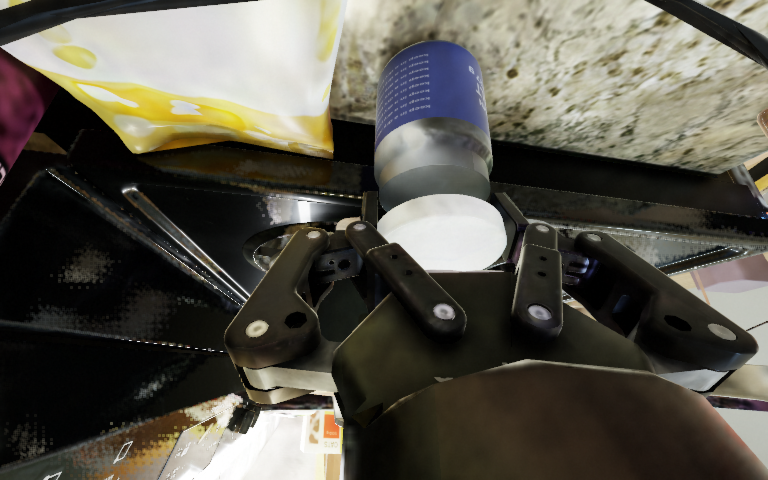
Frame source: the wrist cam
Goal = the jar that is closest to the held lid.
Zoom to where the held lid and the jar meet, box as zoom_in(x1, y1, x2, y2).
zoom_in(310, 100, 520, 310)
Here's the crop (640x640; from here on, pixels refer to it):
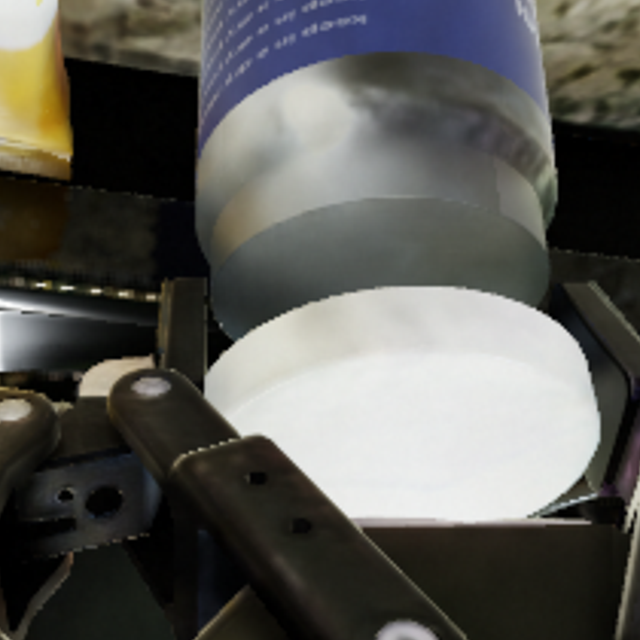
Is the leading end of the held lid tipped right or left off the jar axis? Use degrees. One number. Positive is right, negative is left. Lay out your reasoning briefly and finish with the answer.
Leading end at (386,414)
10 mm back along its center line: (392,464)
If it were straight, that would be at (389,469)
The difference has a component of 3.3 px right
At about 6.12 px/mm, that's 3.3 / 6.12 = 0.5 mm
Its tail end leans asin(0.5 / 10) = 3° that way, so its leading end points left
Final answer: -3
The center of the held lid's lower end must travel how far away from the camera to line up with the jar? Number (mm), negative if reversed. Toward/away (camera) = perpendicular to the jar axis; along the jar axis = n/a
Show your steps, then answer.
Leading end at (386,414), jar at (376,303)
Gap along the axis ≈ 19.4 mm
Pushed straight on, it lands at (379,315)
Its miss has a component of 12.8 px farther from the camera
Scale that way ≈ 2.84 px/mm
Offset = 12.8 / 2.84 = 4.5 mm
Final answer: -4.5
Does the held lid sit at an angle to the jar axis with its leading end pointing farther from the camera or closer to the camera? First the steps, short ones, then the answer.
If it were straight, the held lid would be seen about 67° from end-on
It's seen about 57° from end-on
Its tail end leans 67 - 57 = 10° closer to the camera, so its leading end points farther from the camera
Final answer: Farther
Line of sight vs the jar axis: 60 deg
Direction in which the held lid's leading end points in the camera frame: [-0.01, -0.84, 0.54]
